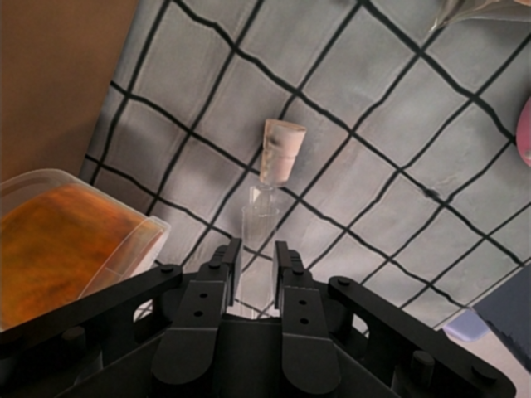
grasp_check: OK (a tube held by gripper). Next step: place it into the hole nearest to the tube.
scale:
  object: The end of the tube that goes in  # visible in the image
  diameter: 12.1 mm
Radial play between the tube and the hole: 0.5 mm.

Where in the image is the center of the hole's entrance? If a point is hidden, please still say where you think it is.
(272, 182)

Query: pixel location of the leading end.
(261, 187)

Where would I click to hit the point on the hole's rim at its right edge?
(284, 184)

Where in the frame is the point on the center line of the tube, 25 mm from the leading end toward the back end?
(259, 231)

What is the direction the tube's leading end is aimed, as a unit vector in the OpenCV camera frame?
[0.06, -0.98, -0.21]

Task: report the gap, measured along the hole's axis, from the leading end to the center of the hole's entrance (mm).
4 mm

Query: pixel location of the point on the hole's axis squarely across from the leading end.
(271, 188)

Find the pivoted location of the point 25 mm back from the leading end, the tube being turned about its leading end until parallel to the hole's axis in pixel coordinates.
(253, 226)

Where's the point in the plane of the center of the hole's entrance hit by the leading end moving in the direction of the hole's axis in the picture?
(263, 181)

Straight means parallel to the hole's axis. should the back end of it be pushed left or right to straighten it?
left

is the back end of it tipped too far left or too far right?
right

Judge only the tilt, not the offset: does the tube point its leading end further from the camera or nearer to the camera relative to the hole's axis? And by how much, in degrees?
further, 11°

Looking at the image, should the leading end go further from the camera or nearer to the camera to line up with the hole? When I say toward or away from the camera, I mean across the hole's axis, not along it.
further
